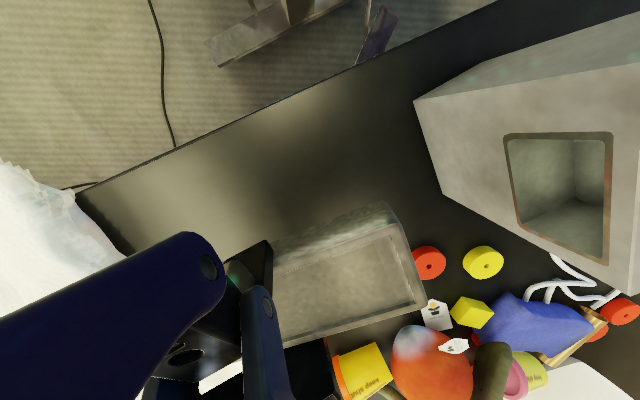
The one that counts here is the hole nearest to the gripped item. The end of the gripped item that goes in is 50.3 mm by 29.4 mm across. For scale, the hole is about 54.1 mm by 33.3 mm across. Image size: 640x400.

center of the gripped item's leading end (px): (406, 249)
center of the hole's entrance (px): (550, 194)
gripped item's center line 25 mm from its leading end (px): (355, 264)
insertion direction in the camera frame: [0.88, -0.46, -0.13]
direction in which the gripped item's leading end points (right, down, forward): [0.91, -0.36, -0.22]
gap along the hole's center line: 63.4 mm
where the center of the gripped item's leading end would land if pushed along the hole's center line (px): (545, 184)
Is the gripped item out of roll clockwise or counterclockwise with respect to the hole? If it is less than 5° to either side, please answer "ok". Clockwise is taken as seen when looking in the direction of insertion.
ok
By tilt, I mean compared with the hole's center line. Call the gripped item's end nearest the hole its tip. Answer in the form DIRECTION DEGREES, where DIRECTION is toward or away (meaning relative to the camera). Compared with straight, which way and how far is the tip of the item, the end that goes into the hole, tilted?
toward 3
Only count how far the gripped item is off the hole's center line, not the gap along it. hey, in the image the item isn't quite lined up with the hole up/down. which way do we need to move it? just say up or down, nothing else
down
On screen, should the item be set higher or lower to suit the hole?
lower
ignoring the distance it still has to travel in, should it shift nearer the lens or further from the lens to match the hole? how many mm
further from the lens, 2.2 mm
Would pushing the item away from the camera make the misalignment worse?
No
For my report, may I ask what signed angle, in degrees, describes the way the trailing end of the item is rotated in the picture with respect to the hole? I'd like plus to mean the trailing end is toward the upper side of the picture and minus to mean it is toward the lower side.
+8°
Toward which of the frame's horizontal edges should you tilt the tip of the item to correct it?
Toward the top edge
